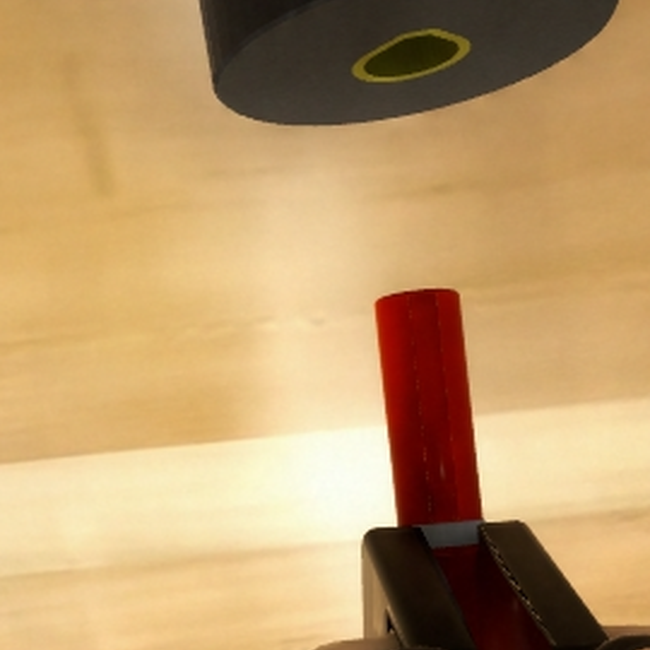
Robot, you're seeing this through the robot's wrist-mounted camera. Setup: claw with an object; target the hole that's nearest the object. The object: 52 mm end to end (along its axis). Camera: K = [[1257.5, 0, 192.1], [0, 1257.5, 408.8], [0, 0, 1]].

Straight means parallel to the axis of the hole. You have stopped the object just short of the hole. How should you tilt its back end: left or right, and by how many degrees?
Right, 4.0°
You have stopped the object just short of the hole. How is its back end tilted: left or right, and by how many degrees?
Left, 4.0°
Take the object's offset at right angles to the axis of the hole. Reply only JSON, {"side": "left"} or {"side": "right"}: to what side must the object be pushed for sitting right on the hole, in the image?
{"side": "right"}
